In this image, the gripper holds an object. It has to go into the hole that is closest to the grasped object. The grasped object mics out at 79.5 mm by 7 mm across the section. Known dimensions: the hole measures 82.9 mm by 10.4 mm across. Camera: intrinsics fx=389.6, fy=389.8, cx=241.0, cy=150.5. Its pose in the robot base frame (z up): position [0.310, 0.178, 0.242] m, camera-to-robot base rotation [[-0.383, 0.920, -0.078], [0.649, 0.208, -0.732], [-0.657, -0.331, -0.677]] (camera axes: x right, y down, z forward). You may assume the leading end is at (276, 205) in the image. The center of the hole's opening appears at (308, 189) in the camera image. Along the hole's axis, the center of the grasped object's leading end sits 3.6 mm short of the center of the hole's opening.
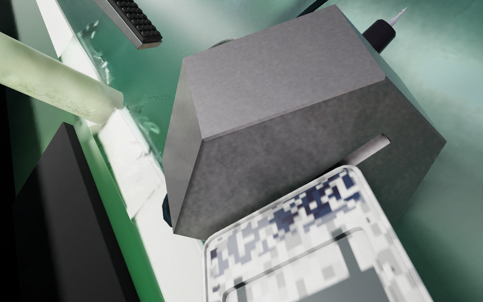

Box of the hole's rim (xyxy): [237, 132, 392, 234]
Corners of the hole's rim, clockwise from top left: (237, 230), (381, 132), (392, 141), (250, 234)
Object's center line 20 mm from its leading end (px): (285, 240)
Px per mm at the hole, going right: 2.2
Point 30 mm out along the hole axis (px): (333, 249)
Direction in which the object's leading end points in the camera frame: [-0.11, -0.59, 0.80]
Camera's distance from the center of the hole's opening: 18.1 cm
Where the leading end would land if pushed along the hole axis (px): (274, 198)
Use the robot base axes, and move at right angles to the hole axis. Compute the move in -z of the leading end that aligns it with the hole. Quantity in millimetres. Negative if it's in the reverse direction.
10
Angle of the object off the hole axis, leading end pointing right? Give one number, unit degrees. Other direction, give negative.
3
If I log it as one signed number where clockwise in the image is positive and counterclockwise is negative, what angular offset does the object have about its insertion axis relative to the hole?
13°
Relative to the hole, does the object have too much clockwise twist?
Yes.
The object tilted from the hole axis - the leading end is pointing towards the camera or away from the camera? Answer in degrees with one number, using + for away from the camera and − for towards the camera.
17
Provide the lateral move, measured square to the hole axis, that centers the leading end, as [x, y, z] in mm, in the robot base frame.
[-10.1, 8.8, -9.5]
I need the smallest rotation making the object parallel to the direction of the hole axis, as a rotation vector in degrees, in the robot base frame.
[-12, 11, -5]
